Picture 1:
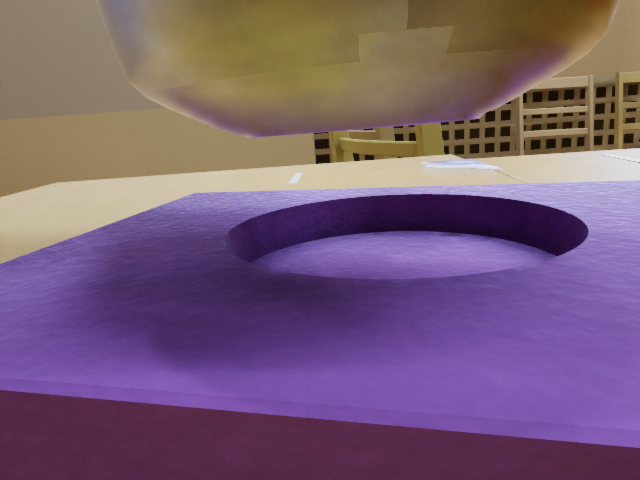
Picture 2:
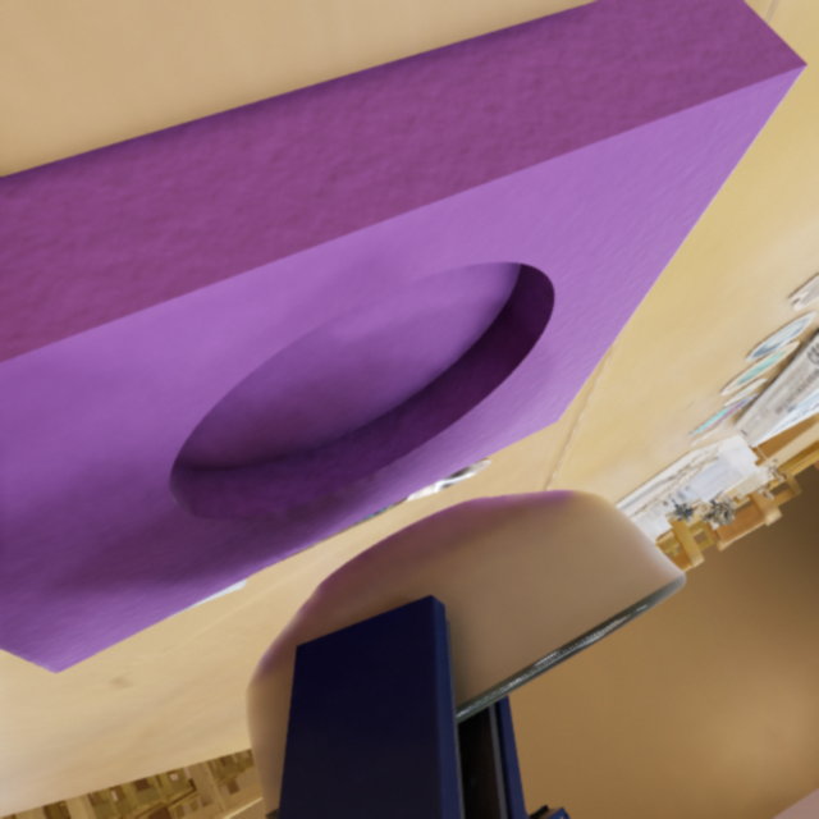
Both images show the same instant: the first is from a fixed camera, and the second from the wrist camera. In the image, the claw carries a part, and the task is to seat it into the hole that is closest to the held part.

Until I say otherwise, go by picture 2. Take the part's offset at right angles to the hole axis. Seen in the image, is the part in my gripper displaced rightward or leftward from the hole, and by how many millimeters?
Leftward, 9.7 mm
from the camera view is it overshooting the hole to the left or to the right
to the left
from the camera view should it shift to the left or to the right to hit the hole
to the right
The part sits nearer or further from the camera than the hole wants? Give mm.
Further, 20.8 mm.
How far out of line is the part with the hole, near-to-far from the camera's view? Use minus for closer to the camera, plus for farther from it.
+20.8 mm
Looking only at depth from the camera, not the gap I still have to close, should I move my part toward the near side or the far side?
Toward the near side.
